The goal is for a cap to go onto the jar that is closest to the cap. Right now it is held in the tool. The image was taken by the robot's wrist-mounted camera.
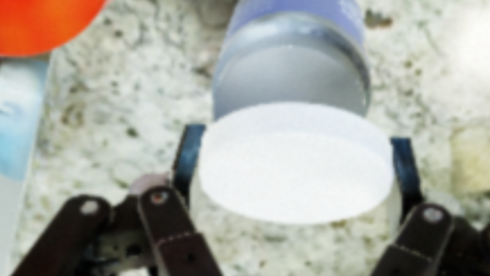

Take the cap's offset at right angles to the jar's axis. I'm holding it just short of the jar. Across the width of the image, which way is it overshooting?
To the right.

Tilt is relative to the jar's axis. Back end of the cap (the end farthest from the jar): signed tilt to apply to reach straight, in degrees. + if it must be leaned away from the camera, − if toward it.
-25°

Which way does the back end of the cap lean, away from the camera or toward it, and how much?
Away from the camera, 25 degrees.

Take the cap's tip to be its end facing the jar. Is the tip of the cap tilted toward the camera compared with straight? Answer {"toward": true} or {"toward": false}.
{"toward": true}
